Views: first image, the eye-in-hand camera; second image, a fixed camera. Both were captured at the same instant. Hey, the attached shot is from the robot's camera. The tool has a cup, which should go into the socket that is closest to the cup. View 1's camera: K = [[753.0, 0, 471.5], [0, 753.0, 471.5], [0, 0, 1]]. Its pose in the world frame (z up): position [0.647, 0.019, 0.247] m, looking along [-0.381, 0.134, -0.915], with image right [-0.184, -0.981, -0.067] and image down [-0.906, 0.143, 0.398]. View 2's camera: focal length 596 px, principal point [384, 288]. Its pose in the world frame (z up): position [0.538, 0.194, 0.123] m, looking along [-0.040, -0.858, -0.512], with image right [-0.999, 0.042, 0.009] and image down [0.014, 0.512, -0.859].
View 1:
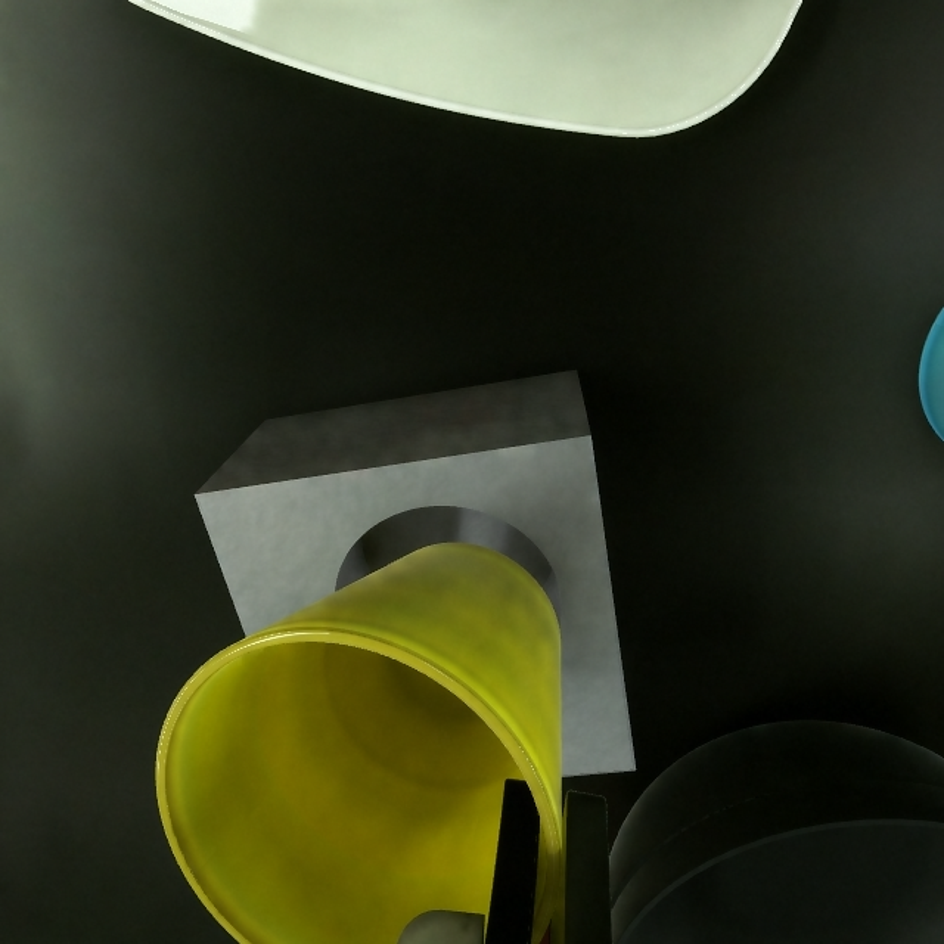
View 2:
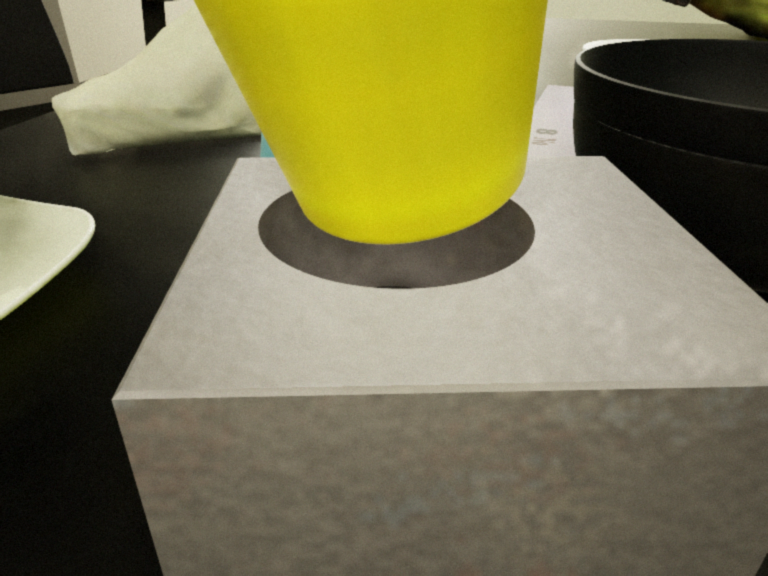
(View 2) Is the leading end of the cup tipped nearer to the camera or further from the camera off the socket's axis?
Further
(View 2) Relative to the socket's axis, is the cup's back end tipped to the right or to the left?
Left
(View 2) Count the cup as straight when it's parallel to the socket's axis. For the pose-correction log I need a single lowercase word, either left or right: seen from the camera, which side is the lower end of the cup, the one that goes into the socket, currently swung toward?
right
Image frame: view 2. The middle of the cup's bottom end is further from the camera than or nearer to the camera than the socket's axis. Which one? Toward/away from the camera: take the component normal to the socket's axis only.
Further
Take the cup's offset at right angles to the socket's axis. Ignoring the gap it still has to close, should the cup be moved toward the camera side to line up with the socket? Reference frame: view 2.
Yes
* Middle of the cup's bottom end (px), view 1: [464, 632]
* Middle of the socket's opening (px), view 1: [447, 607]
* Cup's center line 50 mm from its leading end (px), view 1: [404, 730]
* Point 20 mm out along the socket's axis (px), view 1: [440, 649]
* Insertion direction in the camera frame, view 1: [0.07, -0.40, 0.91]
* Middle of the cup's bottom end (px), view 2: [410, 179]
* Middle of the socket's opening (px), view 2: [396, 218]
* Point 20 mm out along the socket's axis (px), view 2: [397, 137]
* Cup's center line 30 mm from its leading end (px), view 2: [389, 57]
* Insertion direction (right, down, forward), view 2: [-0.01, 0.86, 0.51]
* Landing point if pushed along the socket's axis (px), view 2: [409, 210]
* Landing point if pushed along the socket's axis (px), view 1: [466, 616]
